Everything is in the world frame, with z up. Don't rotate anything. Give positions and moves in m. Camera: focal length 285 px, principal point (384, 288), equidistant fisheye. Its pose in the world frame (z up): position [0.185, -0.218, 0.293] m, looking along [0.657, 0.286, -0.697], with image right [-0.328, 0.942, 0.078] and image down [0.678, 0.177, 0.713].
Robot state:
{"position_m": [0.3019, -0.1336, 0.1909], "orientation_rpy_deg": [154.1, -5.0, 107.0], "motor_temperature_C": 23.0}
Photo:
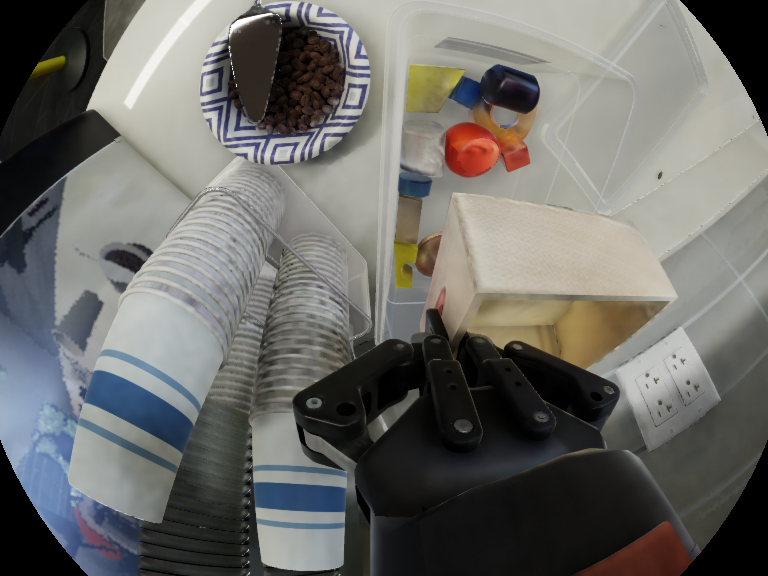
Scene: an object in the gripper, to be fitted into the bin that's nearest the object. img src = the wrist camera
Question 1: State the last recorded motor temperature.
23.0 C
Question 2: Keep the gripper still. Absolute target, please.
[0.3019, -0.1336, 0.1909]
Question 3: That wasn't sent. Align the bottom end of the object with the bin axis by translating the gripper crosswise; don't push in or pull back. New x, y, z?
[0.3011, -0.1309, 0.1909]
